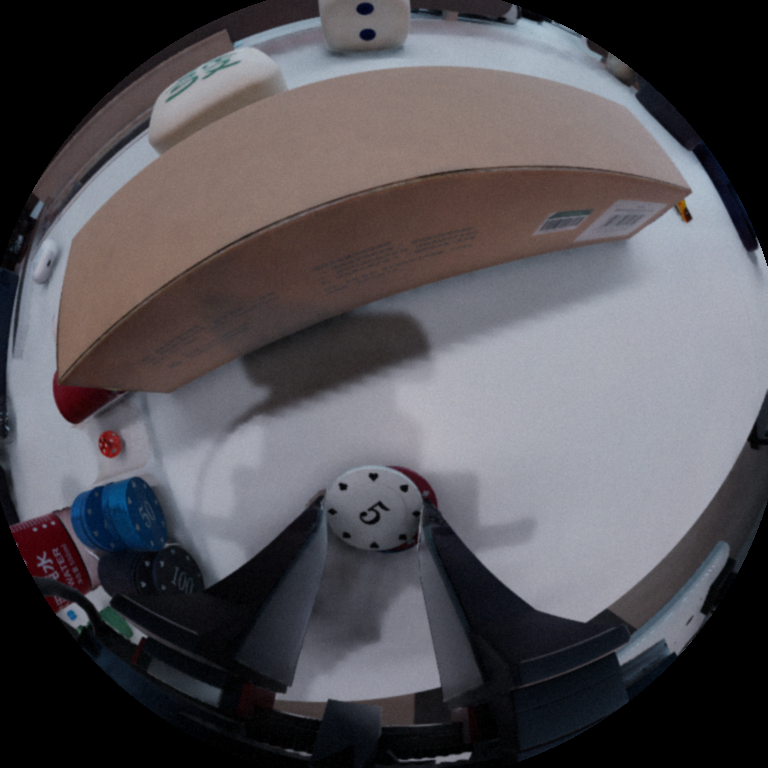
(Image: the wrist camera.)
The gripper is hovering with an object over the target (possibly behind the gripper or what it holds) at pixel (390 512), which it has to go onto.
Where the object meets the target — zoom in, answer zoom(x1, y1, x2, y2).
zoom(250, 350, 490, 590)
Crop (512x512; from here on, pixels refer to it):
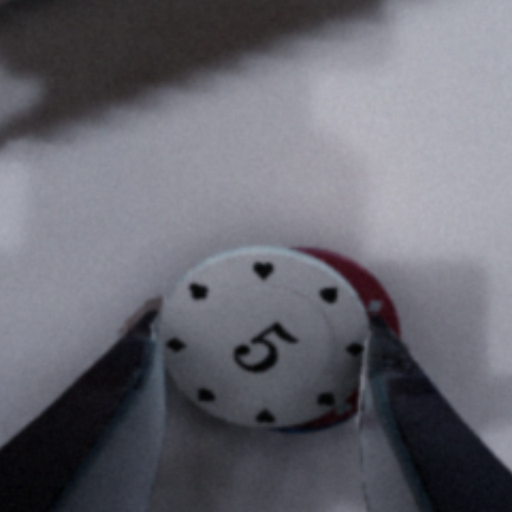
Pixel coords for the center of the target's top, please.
(300, 346)
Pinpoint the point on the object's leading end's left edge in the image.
(161, 333)
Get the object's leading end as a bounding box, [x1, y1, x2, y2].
[161, 244, 369, 419]
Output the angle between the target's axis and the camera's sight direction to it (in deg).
24.2°
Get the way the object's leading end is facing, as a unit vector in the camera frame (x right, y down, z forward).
[0.03, -0.08, 1.00]
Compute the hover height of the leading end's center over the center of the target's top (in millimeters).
3 mm
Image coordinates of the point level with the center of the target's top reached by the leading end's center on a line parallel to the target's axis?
(265, 334)
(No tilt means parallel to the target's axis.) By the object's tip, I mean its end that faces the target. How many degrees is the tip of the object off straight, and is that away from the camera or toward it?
6.9°, toward the camera
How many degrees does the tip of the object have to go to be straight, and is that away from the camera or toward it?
6.9°, away from the camera
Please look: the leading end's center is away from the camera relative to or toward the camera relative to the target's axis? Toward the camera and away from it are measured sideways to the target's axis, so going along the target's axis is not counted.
toward
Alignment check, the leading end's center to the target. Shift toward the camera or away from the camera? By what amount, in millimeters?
away, 2 mm
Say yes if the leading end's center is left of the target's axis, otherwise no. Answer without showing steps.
yes
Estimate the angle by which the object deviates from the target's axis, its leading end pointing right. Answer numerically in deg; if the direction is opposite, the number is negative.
1.3
